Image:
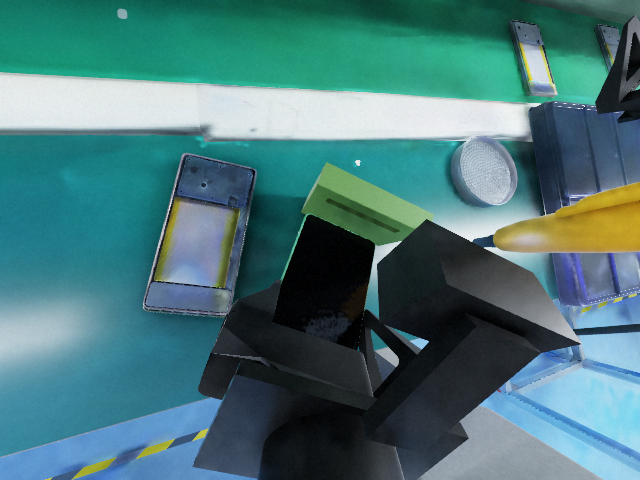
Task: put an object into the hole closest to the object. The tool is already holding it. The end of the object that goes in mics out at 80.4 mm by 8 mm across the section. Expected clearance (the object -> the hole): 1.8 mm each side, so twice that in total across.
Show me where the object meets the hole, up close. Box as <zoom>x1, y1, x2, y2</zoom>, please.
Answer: <zoom>220, 170, 430, 380</zoom>
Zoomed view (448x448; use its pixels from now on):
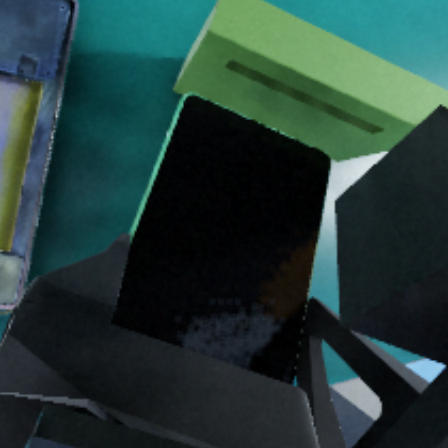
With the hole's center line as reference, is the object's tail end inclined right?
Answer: yes
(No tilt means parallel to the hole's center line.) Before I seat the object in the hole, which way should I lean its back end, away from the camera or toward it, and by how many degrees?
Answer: Away from the camera, by 15 degrees.
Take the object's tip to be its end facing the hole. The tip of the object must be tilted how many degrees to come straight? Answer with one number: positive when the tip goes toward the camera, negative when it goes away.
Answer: +15°
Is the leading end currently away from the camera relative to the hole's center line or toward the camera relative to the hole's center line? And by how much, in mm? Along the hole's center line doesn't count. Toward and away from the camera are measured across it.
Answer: Hard to tell from this view: somewhere between 6.0 mm toward and 6.0 mm away. I'd look again from closer, or from another side.
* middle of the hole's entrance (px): x=305, y=98
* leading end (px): x=259, y=125
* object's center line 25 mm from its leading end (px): x=247, y=169
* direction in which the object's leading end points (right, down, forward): [0.27, -0.85, 0.46]
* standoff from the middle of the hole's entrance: 19.2 mm
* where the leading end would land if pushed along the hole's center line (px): x=271, y=90
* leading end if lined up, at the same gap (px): x=293, y=134
